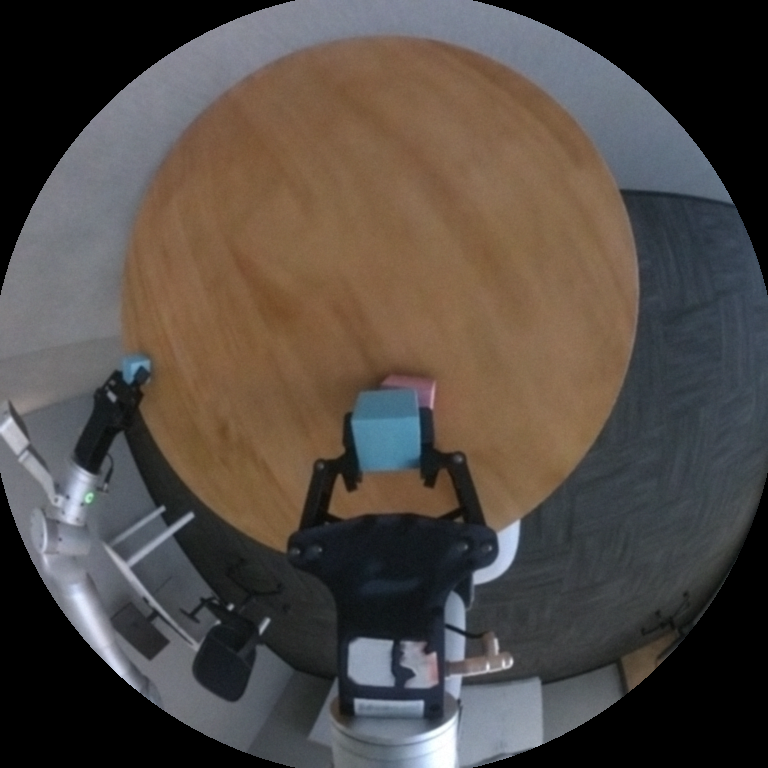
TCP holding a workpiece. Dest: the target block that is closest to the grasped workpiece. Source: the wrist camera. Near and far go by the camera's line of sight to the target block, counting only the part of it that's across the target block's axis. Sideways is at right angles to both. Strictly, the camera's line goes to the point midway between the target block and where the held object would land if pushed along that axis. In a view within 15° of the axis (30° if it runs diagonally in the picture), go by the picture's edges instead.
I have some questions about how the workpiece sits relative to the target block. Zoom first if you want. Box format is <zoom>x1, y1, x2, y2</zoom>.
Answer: <zoom>330, 340, 450, 460</zoom>
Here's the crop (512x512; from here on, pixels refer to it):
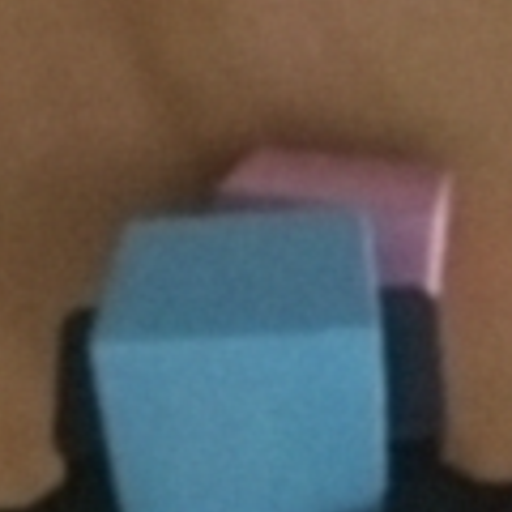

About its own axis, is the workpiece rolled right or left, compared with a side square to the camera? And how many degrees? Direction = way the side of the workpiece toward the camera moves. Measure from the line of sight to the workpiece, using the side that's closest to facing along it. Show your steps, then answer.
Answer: Across its leading end, its midline runs from (140, 323) to (370, 309)
Square to the camera, that would run from (139, 308) to (369, 324)
So it's rolled about 8° left
=> Left, 8°

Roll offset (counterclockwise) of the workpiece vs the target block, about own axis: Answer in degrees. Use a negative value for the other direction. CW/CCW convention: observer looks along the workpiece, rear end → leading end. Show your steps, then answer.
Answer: Across its leading end, its midline runs from (140, 323) to (370, 309)
Matched to the target block, that would run from (139, 310) to (370, 322)
So it's rolled about 7° counterclockwise
=> 7

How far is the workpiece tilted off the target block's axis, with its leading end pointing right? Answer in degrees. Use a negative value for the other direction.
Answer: -14

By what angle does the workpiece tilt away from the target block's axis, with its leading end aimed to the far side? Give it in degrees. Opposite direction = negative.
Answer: -5

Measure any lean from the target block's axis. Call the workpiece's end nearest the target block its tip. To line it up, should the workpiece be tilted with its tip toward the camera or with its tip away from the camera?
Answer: Tilt it 5° with its tip away from the camera.
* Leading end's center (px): (254, 316)
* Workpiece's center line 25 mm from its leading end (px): (246, 428)
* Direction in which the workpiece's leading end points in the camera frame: [0.05, -0.40, 0.91]
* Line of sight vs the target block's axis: 21°
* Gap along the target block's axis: 6.4 mm
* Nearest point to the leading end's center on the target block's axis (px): (307, 323)
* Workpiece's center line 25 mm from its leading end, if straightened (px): (206, 389)
